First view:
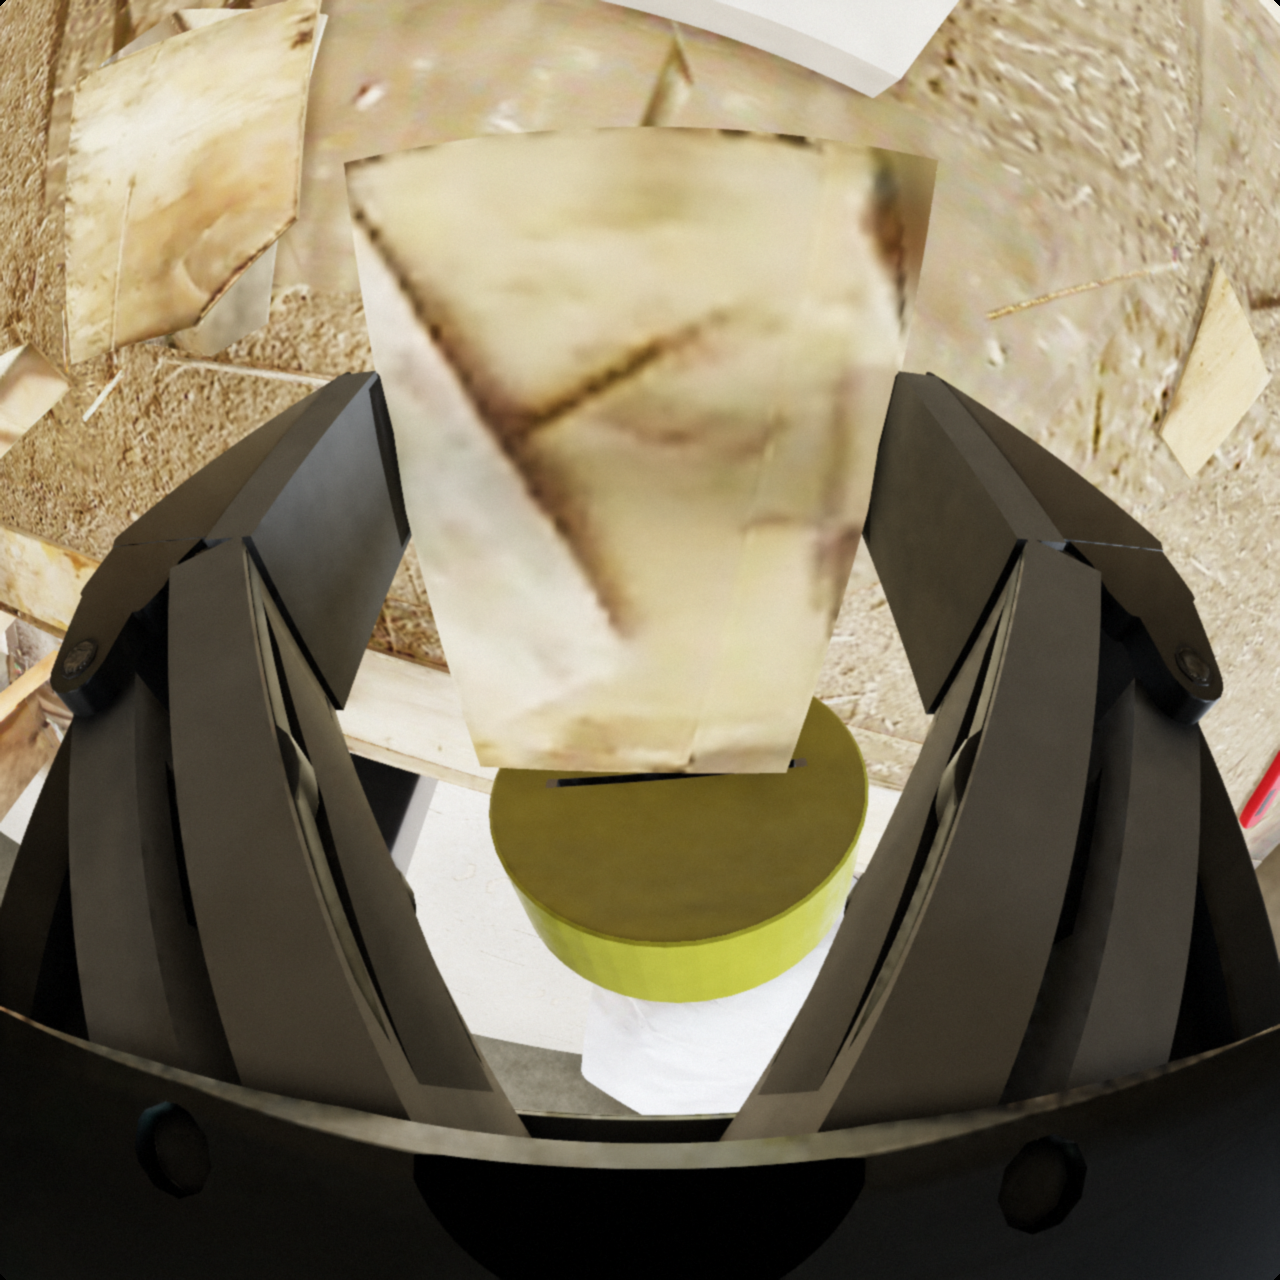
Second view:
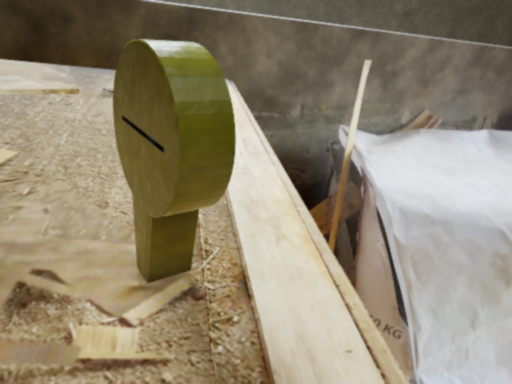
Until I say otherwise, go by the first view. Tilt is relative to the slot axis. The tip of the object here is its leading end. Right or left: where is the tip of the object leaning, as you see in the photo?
left

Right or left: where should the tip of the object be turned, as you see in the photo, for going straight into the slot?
right

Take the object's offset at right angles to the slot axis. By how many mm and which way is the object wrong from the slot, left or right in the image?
9.2 mm left

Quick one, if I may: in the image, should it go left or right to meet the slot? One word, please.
right

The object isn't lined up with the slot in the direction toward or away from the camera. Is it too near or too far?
Too near

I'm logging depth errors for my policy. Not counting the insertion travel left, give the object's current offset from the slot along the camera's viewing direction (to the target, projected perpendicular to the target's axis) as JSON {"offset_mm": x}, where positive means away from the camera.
{"offset_mm": -32.0}
